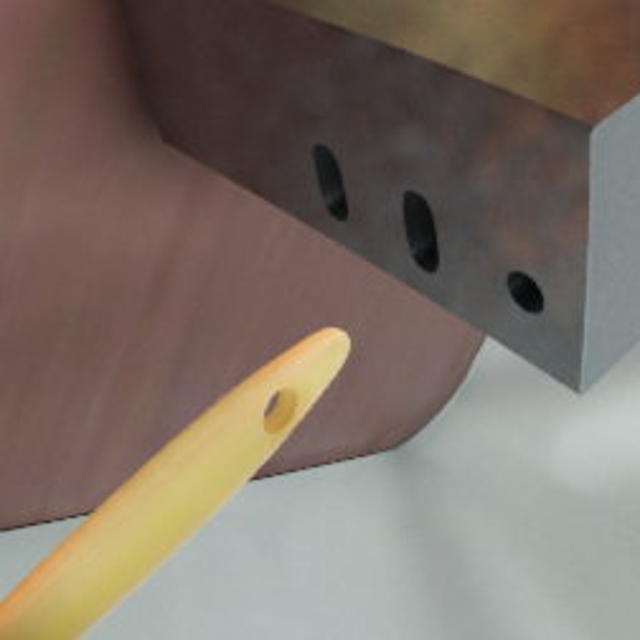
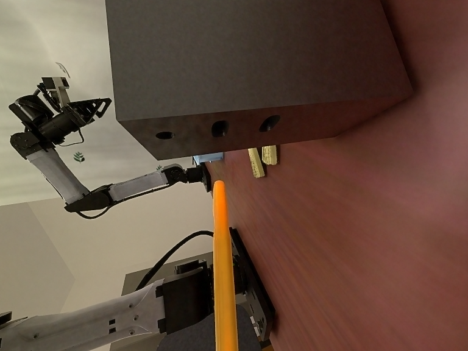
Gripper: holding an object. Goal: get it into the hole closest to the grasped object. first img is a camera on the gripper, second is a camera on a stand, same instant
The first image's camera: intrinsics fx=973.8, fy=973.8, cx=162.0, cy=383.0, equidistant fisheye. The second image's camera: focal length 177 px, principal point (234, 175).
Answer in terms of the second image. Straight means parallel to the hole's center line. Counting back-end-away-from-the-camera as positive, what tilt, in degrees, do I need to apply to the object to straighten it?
3 degrees

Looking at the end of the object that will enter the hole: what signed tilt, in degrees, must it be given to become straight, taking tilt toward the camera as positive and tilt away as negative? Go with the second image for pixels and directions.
3°

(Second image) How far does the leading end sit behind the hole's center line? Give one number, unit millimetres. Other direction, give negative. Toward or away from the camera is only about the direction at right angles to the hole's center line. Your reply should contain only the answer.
-5

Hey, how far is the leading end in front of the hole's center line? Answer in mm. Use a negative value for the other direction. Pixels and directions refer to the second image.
5

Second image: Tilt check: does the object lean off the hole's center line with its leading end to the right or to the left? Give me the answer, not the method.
right

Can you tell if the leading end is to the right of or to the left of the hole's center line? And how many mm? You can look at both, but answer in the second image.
left, 4 mm

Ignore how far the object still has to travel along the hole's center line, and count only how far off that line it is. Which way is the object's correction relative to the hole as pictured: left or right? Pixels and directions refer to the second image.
Right
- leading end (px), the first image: (344, 335)
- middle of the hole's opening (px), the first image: (420, 232)
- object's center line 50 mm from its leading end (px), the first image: (114, 552)
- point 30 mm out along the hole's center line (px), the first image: (286, 328)
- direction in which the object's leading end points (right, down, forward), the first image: [0.71, -0.63, 0.30]
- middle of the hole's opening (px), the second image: (220, 129)
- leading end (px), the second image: (218, 180)
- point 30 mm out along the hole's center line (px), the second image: (232, 197)
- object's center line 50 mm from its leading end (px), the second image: (225, 326)
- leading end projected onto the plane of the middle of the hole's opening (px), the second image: (209, 126)
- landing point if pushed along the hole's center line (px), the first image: (442, 262)
